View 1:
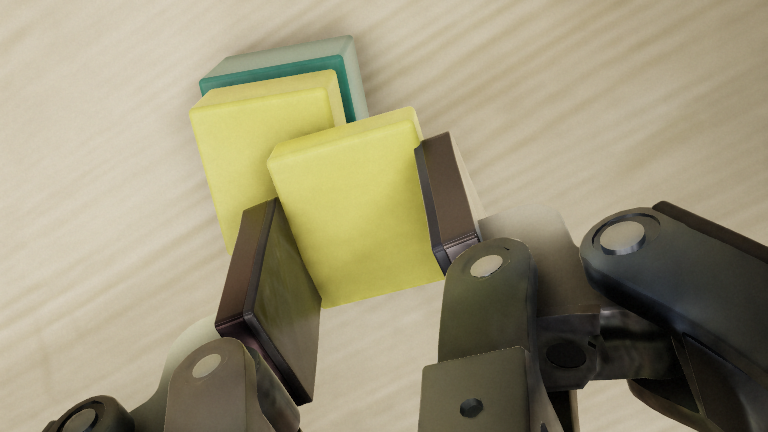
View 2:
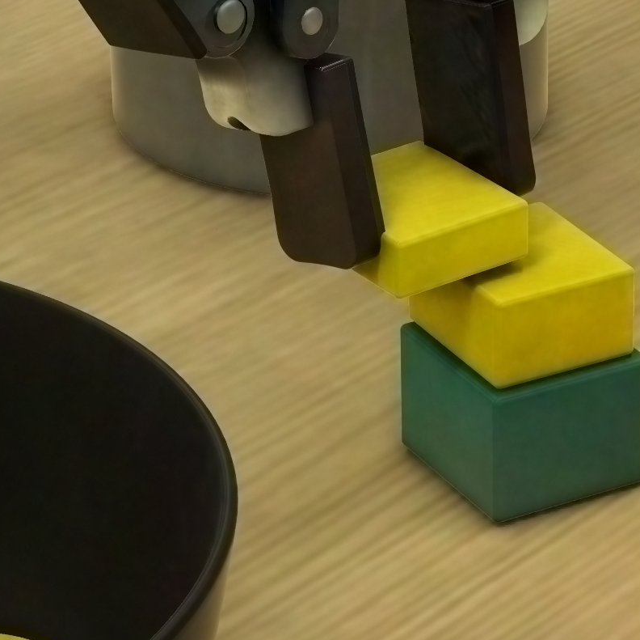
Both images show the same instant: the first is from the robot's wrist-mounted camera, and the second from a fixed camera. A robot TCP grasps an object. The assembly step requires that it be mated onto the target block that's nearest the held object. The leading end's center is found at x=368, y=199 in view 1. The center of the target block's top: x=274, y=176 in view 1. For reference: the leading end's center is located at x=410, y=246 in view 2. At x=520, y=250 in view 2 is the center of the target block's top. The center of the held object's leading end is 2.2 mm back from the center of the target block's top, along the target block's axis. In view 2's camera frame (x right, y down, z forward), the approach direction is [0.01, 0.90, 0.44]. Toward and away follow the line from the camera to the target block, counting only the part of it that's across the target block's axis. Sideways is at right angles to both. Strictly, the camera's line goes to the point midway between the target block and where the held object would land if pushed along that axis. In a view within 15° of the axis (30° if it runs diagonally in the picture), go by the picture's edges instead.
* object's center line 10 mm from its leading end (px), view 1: x=364, y=218
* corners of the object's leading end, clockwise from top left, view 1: x=274, y=143, x=413, y=103, x=458, y=253, x=327, y=286
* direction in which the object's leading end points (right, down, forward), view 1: [0.05, -0.38, 0.92]
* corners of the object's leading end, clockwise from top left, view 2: x=291, y=235, x=421, y=193, x=530, y=257, x=398, y=302
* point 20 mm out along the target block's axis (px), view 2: x=520, y=145
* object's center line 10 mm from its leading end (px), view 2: x=409, y=194
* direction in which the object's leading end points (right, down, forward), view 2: [0.02, 0.89, 0.45]
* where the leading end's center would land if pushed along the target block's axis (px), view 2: x=410, y=257
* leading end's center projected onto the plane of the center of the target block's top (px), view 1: x=369, y=195
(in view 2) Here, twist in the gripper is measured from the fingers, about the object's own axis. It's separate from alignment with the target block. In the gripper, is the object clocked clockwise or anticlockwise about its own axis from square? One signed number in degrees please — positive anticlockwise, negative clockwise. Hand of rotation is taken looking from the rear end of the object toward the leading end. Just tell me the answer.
-6
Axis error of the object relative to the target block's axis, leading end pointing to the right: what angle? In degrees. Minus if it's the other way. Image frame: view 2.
0
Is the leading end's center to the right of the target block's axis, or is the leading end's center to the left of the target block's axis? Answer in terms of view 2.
left
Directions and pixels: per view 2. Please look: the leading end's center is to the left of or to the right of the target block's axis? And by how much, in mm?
left, 19.1 mm
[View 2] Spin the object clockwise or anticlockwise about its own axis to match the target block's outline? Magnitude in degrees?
clockwise, 7°
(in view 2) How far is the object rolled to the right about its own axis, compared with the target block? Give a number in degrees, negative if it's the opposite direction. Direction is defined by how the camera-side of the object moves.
7
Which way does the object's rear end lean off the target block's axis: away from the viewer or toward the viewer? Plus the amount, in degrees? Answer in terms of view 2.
toward, 1°
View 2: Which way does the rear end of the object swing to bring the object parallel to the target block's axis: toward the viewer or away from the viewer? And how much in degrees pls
away, 1°
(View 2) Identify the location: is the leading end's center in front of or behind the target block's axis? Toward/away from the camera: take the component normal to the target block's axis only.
in front
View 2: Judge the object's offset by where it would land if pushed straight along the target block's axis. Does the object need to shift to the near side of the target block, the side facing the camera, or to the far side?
far
